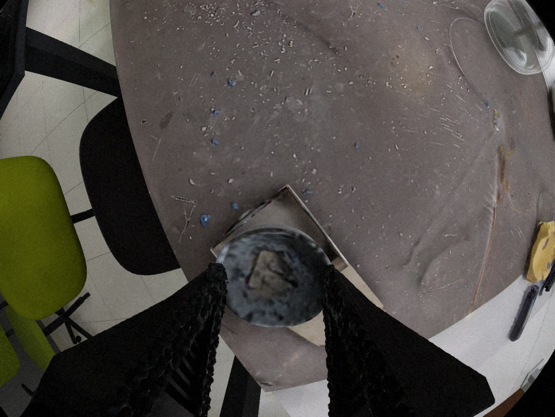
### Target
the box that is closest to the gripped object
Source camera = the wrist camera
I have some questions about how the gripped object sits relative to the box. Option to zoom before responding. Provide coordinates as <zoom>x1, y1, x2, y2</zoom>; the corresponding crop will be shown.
<zoom>140, 110, 410, 380</zoom>
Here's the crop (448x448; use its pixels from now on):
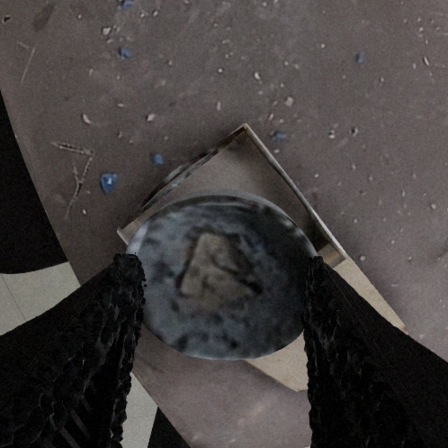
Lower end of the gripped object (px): (222, 267)
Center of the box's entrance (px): (233, 248)
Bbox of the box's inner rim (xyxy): [118, 130, 346, 342]
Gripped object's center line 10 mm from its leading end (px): (220, 284)
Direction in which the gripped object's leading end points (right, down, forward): [0.02, -0.20, 0.98]
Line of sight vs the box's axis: 23 deg
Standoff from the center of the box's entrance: 8 mm
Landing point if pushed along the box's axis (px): (223, 255)
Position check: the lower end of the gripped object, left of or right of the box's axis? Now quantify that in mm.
Left, 3 mm
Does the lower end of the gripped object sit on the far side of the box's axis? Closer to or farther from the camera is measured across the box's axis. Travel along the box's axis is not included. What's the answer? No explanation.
Yes
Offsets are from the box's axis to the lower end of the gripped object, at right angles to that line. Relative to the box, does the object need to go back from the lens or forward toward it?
Forward toward the lens, 3 mm.
